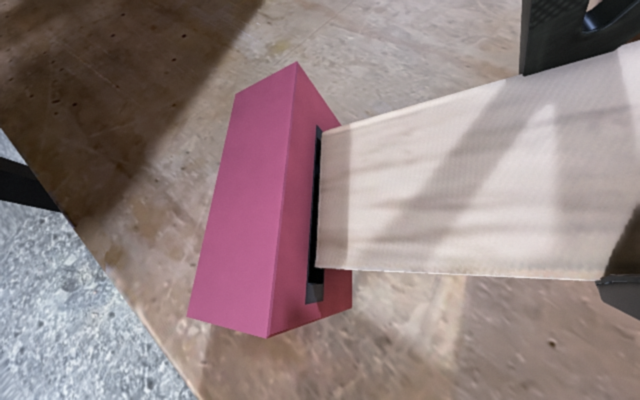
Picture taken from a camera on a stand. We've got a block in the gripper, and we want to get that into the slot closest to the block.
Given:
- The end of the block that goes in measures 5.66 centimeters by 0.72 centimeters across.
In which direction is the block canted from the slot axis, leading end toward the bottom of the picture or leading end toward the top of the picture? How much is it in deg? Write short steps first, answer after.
Leading end at (322, 195)
50 mm back along its center line: (473, 175)
If it were straight, that would be at (474, 173)
The difference has a component of 1.7 px toward the bottom of the picture
At about 3.43 px/mm, that's 1.7 / 3.43 = 0.5 mm
Its back end leans asin(0.5 / 50) = 1° that way, so its leading end points toward the top of the picture
Answer: 1° up
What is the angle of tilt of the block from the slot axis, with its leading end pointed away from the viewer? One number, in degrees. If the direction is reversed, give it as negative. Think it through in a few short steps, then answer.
Leading end at (322, 195)
50 mm back along its center line: (473, 175)
If it were straight, that would be at (474, 173)
The difference has a component of 1.6 px away from the viewer
At about 0.62 px/mm, that's 1.6 / 0.62 = 2.6 mm
Its back end leans asin(2.6 / 50) = 3° that way, so its leading end points toward the viewer
Answer: -3
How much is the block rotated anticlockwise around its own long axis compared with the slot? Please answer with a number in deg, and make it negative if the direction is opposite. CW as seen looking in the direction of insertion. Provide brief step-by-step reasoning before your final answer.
Across its leading end, its midline runs from (318, 268) to (324, 137)
Matched to the slot, that would run from (319, 268) to (324, 136)
So it's rolled about 1° clockwise
Answer: -1
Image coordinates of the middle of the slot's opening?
(319, 206)
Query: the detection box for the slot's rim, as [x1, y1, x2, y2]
[307, 136, 328, 285]
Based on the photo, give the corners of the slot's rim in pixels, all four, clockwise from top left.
(316, 136), (328, 148), (322, 284), (307, 285)
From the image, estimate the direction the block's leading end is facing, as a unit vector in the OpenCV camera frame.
[-0.89, 0.11, 0.44]
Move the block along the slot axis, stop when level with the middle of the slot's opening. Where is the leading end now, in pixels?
(317, 196)
